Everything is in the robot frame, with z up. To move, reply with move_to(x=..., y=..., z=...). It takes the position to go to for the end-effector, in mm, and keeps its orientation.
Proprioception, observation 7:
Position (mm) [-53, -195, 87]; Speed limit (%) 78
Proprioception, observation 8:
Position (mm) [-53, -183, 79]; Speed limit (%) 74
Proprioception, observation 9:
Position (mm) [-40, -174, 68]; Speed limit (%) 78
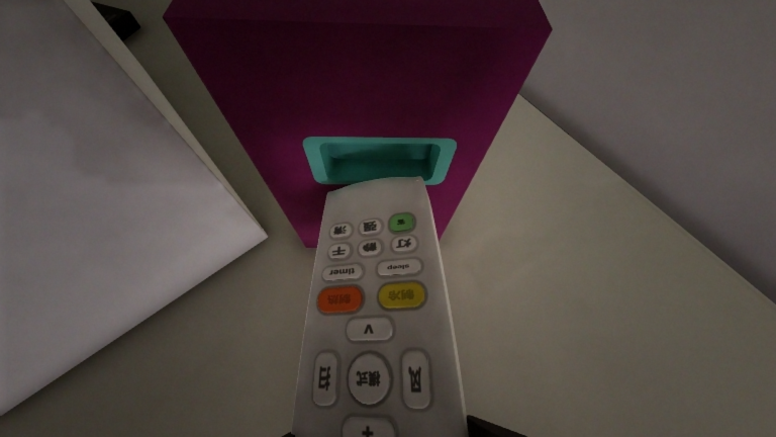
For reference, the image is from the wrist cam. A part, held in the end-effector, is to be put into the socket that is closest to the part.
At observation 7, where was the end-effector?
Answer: [-53, -195, 87]
